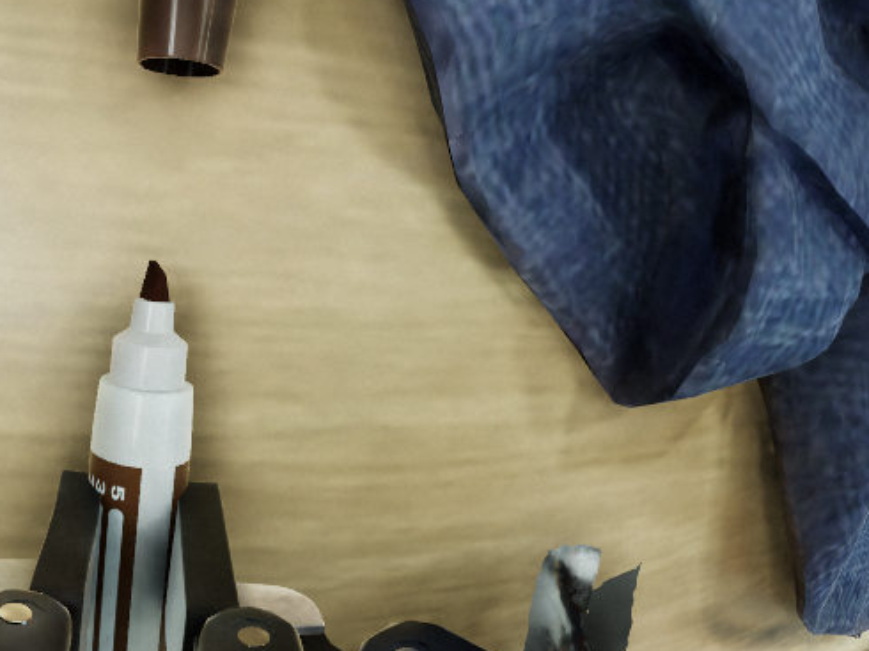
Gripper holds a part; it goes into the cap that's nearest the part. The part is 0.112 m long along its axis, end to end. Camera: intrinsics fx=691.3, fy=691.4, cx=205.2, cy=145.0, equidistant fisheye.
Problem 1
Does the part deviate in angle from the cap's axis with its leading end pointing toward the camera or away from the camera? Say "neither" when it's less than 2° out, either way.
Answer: neither
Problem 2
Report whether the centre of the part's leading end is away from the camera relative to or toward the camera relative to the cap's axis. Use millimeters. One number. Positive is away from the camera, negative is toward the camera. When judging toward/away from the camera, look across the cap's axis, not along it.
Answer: -2
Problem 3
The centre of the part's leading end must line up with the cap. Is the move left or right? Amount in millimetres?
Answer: 0 mm
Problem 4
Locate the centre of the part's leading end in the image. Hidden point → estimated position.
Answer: (157,261)
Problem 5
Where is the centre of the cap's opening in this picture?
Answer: (180,67)
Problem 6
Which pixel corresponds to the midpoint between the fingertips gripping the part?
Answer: (134,523)
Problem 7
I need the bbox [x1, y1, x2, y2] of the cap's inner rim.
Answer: [140, 57, 219, 76]
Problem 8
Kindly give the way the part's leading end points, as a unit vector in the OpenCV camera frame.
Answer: [0.10, -0.99, 0.12]
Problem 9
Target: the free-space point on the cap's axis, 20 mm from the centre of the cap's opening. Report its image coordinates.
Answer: (166,182)
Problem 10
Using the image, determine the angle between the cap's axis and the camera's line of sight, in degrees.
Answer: 78
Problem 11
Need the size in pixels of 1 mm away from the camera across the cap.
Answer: 1.2
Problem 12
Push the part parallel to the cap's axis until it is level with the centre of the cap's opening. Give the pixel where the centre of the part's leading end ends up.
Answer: (179,65)
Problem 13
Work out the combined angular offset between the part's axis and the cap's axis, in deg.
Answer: 1
